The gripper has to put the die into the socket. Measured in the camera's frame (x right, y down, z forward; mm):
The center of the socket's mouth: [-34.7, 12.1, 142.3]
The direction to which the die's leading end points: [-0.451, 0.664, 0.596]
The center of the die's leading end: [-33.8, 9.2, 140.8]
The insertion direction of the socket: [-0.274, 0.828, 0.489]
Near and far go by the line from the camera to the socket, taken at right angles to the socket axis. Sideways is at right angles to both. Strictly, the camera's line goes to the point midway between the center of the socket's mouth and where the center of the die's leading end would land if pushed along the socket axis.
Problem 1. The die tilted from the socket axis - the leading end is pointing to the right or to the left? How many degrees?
10° left
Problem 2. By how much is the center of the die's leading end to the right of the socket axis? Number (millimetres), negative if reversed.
0.0
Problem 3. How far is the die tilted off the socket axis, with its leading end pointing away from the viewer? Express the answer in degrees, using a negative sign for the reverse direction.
11
